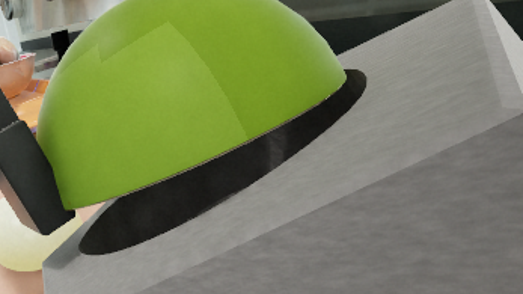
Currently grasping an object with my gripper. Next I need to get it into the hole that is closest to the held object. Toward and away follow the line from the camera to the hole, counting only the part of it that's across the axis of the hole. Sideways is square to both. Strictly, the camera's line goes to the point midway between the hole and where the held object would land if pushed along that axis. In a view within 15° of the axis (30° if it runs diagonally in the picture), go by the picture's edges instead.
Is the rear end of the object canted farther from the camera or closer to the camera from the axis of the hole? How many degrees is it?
Closer, 1 deg

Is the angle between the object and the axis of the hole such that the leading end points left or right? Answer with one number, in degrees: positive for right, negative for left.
-11

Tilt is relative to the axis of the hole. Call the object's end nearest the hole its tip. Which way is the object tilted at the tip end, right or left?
Left

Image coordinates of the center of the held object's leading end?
(166, 150)

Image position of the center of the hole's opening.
(187, 170)

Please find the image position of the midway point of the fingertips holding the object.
(144, 145)

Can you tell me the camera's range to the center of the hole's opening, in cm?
7.1 cm

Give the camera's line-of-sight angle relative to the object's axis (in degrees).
82 deg

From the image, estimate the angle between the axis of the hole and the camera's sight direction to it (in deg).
78 deg

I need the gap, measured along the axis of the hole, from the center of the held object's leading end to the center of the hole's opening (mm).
6 mm

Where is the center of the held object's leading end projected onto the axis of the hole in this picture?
(169, 148)

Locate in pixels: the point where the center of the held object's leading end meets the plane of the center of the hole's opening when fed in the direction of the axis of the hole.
(184, 172)
